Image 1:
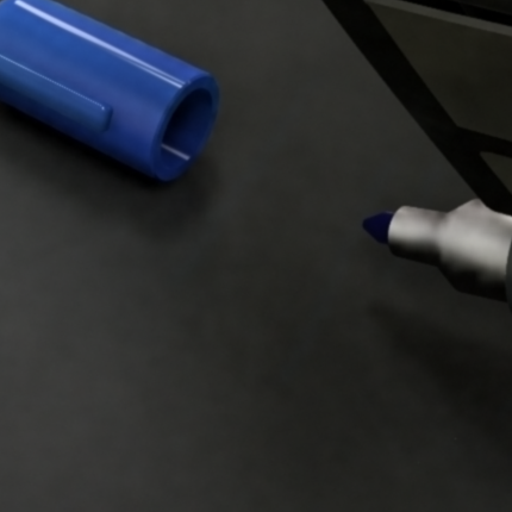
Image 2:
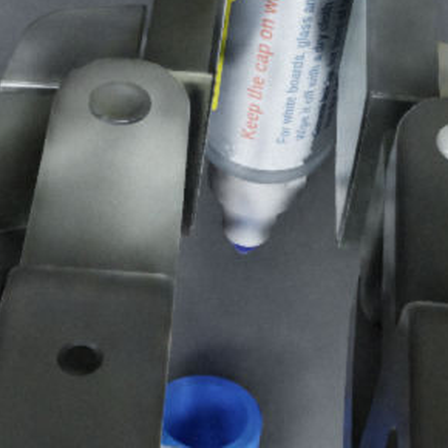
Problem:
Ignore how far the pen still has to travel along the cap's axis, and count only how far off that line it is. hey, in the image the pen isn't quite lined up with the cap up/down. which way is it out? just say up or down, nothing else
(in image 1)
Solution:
down

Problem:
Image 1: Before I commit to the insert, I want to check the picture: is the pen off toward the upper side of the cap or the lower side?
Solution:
It's off toward the lower side in the picture.

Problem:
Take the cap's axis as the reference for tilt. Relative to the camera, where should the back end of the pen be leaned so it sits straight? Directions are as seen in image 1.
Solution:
Away from the camera

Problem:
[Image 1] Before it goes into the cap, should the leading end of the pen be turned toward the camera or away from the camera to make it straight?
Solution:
toward

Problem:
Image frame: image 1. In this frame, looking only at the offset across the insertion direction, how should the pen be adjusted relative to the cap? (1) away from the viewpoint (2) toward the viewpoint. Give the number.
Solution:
1

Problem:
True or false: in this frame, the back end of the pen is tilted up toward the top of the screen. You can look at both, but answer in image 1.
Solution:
True
